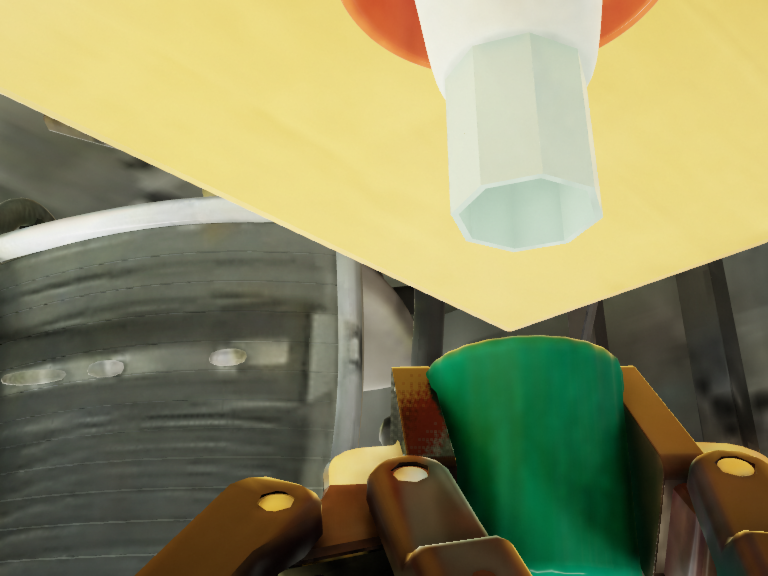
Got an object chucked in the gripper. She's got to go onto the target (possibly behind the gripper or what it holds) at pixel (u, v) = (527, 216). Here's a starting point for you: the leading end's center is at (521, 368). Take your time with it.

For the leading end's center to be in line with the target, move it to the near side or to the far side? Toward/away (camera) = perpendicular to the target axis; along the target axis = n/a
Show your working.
Leading end at (521, 368), target at (527, 216)
Gap along the axis ≈ 29.9 mm
Pushed straight on, it lands at (509, 223)
Its miss has a component of 6.0 px to the far side
Scale that way ≈ 2.6 px/mm
Offset = 6.0 / 2.6 = 2.3 mm
Final answer: near side

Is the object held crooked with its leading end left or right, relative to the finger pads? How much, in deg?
2 deg right

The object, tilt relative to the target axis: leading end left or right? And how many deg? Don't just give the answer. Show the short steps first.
Leading end at (521, 368)
30 mm back along its center line: (533, 539)
If it were straight, that would be at (535, 539)
The difference has a component of 1.9 px left
At about 6.14 px/mm, that's 1.9 / 6.14 = 0.3 mm
Its rear end leans asin(0.3 / 30) = 1° that way, so its leading end points right
Final answer: 1 deg right

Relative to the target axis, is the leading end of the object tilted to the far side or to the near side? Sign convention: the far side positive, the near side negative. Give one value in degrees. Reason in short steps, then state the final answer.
If it were straight, the object would be seen about 69° from end-on
It's seen about 70° from end-on
Its rear end leans 70 - 69 = 1° to the far side, so its leading end points to the near side
Final answer: -1
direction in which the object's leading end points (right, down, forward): [0.00, -0.90, 0.43]
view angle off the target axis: 60 deg
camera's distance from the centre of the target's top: 17.6 cm
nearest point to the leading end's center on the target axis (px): (540, 362)
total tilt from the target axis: 1 deg
